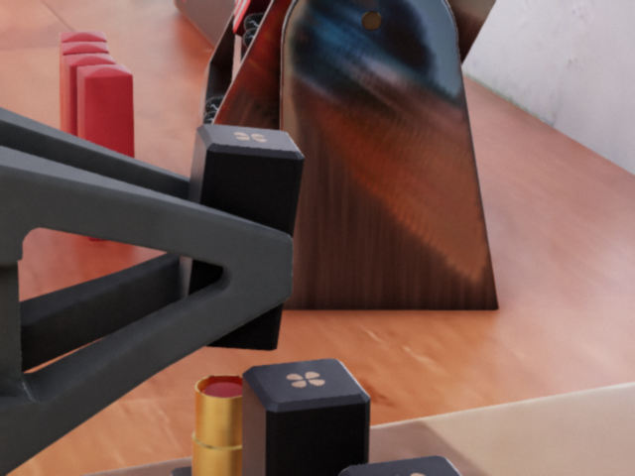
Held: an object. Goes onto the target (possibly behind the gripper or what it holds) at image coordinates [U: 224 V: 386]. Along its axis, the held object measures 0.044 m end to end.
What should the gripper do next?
Swing the object's top 7° left and 2° towards the camera, pivoting on its lower end. Move the object 2.4 mm towards the camera. Then slide it straight on.
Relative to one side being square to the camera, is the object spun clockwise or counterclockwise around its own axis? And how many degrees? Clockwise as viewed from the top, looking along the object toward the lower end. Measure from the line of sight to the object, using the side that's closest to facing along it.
counterclockwise, 11°
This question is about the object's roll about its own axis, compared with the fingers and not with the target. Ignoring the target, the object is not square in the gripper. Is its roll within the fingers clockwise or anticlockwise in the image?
Clockwise
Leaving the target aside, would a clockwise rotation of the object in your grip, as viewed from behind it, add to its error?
Yes
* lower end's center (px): (224,331)
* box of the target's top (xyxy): [194, 374, 254, 398]
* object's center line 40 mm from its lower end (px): (248,154)
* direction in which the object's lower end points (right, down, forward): [-0.14, 0.95, 0.28]
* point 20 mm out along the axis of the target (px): (225,301)
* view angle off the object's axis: 71°
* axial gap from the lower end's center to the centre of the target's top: 12.0 mm
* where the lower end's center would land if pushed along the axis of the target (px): (223,381)
